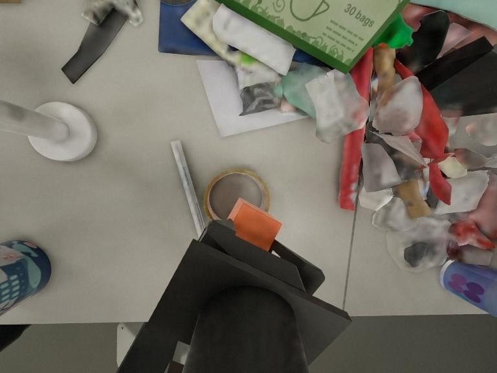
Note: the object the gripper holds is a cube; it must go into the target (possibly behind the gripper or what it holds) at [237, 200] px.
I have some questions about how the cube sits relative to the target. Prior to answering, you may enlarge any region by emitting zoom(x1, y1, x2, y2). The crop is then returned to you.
zoom(180, 150, 340, 310)
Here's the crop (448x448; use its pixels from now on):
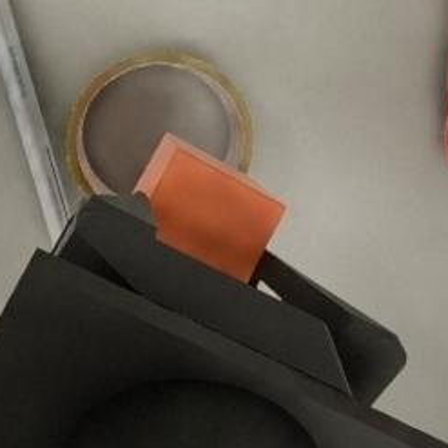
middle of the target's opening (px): (161, 141)
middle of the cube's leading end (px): (184, 202)
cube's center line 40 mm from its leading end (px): (196, 229)
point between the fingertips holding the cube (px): (191, 229)
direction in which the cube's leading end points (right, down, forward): [-0.13, -0.06, 0.99]
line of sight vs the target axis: 9.0 deg
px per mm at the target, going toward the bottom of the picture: 2.1
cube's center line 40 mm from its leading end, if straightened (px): (195, 230)
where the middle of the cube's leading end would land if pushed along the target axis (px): (183, 199)
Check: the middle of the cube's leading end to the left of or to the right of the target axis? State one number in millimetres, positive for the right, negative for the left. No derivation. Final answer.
10.1
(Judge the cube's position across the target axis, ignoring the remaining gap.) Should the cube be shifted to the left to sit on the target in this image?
Yes
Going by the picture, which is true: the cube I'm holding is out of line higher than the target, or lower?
lower
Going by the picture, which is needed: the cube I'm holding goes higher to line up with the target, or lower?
higher
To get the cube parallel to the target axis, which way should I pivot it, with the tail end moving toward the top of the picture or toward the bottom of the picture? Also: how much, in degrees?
down, 0.4 deg
